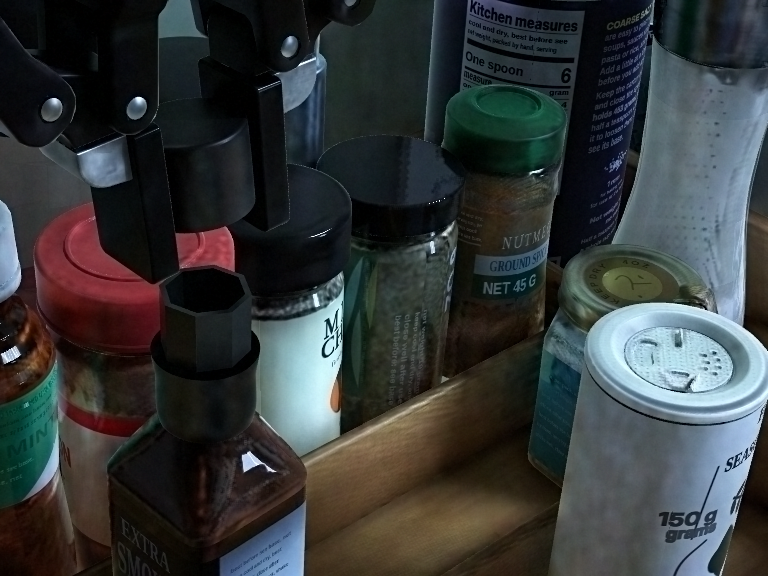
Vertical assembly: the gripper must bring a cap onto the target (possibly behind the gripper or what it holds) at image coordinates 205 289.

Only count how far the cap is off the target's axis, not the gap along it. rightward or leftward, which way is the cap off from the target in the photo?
leftward
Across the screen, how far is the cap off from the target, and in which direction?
1.4 mm to the left
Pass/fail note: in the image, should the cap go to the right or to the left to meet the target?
To the right
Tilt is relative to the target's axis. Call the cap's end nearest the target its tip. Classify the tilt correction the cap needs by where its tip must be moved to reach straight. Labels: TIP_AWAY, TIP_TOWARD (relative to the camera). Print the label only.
TIP_AWAY
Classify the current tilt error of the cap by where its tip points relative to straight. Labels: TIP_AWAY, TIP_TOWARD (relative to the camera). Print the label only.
TIP_TOWARD
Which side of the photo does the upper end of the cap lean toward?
The left.
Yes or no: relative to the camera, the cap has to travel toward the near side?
Yes
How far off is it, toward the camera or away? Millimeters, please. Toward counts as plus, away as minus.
-1.2 mm
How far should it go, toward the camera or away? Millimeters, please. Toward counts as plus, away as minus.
+1.2 mm
